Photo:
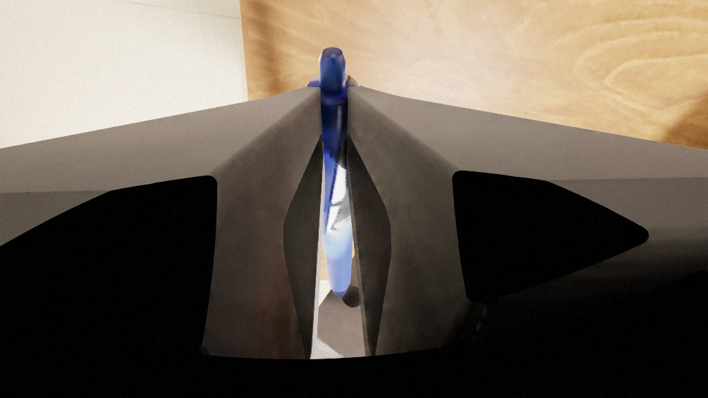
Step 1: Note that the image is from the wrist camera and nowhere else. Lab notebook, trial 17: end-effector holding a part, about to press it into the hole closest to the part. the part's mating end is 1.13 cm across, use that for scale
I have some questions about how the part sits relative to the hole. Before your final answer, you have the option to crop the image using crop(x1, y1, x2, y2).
crop(280, 250, 380, 350)
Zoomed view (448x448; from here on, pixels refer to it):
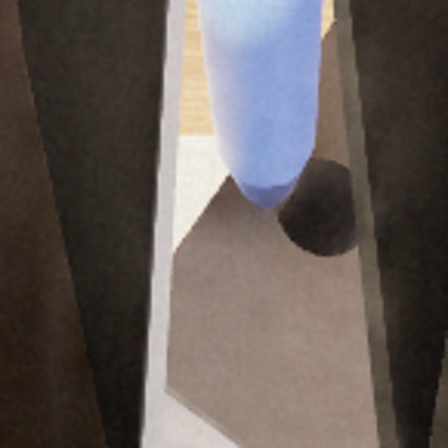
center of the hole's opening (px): (323, 206)
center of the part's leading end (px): (267, 199)
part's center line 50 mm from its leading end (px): (261, 16)
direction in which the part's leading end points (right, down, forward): [-0.02, 0.58, 0.81]
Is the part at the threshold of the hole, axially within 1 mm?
yes
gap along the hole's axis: 0.5 mm
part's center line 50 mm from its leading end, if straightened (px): (394, 11)
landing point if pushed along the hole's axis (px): (266, 201)
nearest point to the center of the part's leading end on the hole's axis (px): (325, 205)
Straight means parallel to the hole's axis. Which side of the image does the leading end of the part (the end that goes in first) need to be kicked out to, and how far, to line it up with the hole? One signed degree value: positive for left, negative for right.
15°
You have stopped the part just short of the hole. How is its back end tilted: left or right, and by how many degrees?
Left, 15°
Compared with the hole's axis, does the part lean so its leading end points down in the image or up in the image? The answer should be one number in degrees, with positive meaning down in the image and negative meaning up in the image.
-2
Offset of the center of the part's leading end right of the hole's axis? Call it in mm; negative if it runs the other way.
-7.3
